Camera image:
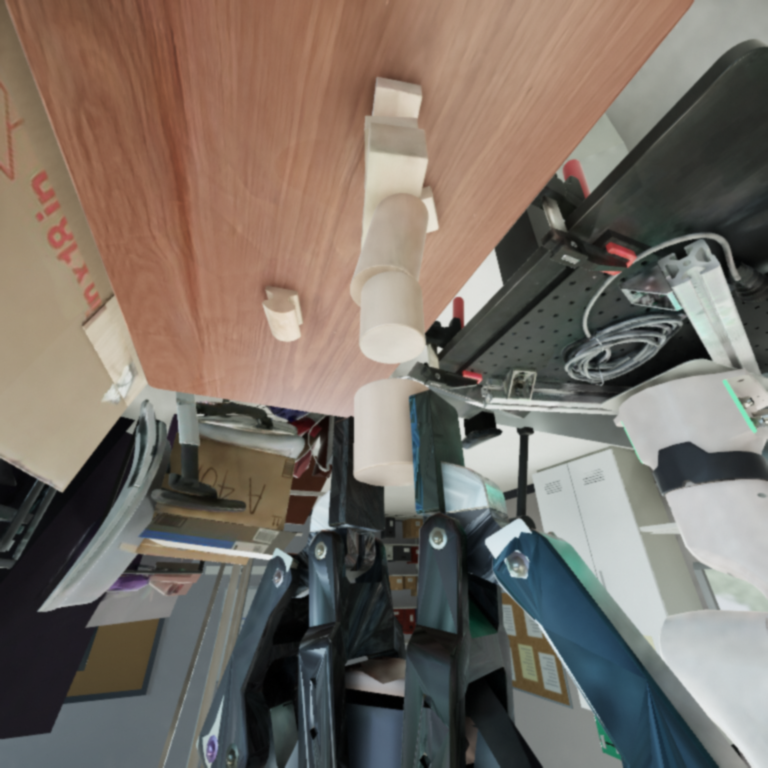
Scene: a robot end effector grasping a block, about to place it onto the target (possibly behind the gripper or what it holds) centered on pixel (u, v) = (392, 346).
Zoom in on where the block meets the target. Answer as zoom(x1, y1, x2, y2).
zoom(290, 270, 570, 550)
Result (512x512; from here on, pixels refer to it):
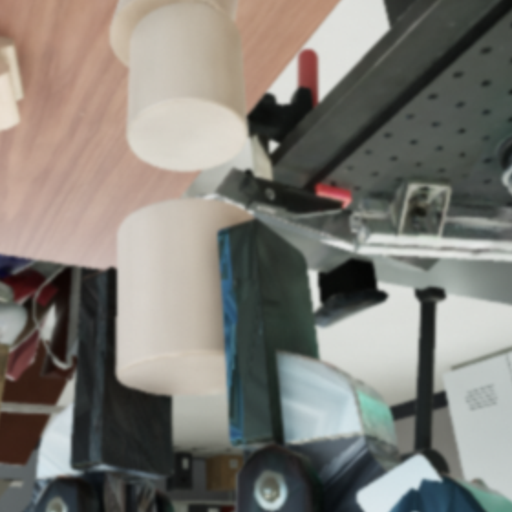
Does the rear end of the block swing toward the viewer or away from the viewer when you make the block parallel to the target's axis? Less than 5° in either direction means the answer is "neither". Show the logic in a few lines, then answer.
Leading end at [188, 232]
20 mm back along its center line: [192, 326]
If it were straight, that would be at [190, 326]
The difference has a component of 0.1 px toward the viewer
At about 1.75 px/mm, that's 0.1 / 1.75 = 0.1 mm
Its rear end leans asin(0.1 / 20) = 0° that way
=> neither
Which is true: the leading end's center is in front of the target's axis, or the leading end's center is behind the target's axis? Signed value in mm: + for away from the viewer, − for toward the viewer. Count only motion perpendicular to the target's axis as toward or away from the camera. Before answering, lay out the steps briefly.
Leading end at [188, 232], target at [187, 139]
Gap along the axis ≈ 28.0 mm
Pushed straight on, it lands at [185, 121]
Its miss has a component of 18.2 px toward the viewer
Scale that way ≈ 2.6 px/mm
Offset = 18.2 / 2.6 = 7.0 mm
=> -7.0
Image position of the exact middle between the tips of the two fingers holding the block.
[191, 263]
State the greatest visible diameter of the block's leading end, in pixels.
141 px
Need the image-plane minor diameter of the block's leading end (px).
65 px
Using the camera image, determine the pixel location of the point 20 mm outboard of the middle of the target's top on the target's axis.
[189, 214]
